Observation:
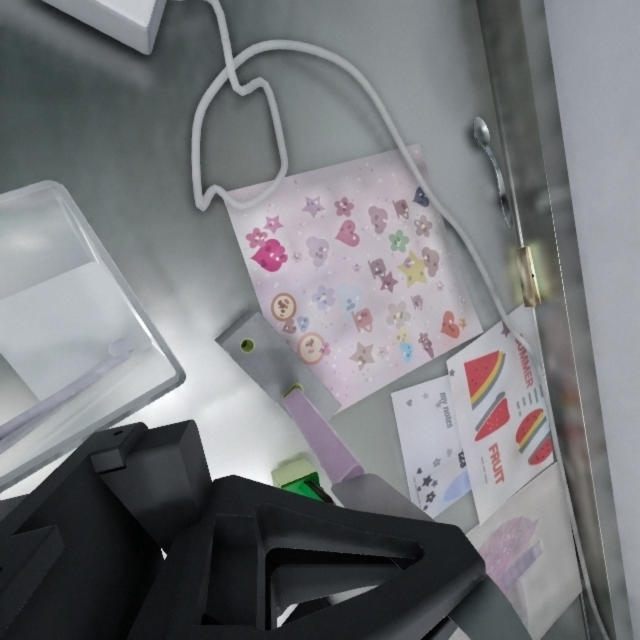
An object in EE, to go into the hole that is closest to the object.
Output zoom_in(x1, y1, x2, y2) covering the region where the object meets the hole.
zoom_in(250, 350, 350, 450)
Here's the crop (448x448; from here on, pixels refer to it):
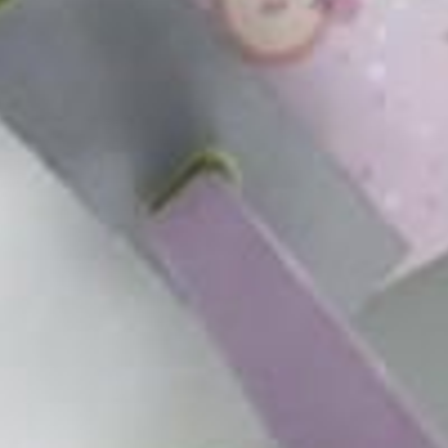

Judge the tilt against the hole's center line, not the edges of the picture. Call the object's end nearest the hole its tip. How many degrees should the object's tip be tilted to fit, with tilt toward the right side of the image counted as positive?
-7°

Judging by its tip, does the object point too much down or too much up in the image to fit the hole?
up

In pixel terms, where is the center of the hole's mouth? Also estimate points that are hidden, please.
(192, 198)

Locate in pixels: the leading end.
(186, 205)

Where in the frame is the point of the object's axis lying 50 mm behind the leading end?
(276, 333)

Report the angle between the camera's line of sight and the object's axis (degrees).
23 degrees

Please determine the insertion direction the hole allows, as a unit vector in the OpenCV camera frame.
[-0.42, -0.04, 0.91]

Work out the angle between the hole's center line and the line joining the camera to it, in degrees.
25 degrees

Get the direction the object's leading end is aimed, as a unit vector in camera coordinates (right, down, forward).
[-0.31, -0.11, 0.94]

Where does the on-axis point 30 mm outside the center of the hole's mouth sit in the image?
(263, 248)

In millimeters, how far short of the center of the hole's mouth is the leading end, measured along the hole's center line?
5 mm

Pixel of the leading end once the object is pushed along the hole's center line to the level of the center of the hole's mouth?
(176, 198)

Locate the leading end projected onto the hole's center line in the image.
(202, 205)

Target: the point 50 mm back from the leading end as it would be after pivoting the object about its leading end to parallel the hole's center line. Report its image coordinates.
(319, 301)

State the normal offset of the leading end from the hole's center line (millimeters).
3 mm
